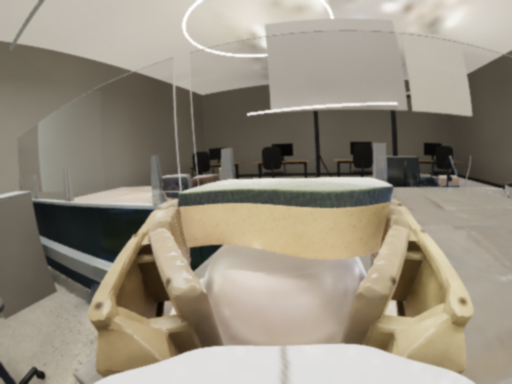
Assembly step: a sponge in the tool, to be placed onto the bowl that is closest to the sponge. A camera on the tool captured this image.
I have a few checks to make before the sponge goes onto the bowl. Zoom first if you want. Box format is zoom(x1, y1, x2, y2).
zoom(170, 80, 430, 340)
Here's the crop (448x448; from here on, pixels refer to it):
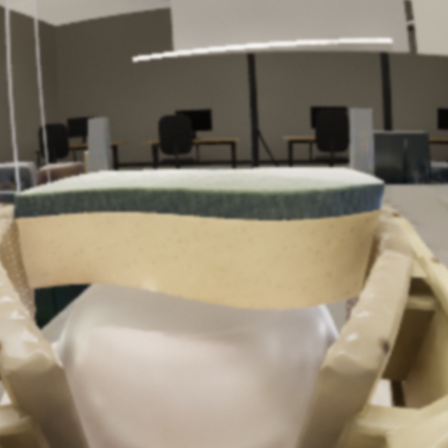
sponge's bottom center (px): (195,264)
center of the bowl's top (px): (197,289)
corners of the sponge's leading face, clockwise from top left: (8,288), (112,235), (334,239), (358,316)
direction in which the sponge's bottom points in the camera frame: [0.06, 0.99, 0.12]
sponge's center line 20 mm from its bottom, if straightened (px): (194,207)
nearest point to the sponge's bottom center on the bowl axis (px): (197,273)
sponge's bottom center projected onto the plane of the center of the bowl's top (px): (196,279)
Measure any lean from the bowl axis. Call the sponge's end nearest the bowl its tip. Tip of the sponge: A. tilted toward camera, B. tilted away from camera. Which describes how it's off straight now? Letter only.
A
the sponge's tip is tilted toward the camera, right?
yes
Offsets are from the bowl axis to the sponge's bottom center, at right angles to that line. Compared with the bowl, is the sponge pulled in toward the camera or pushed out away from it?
Pushed out
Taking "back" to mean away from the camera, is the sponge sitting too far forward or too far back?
too far back
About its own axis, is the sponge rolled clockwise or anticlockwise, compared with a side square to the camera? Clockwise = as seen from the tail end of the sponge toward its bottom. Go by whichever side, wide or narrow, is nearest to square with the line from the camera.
clockwise
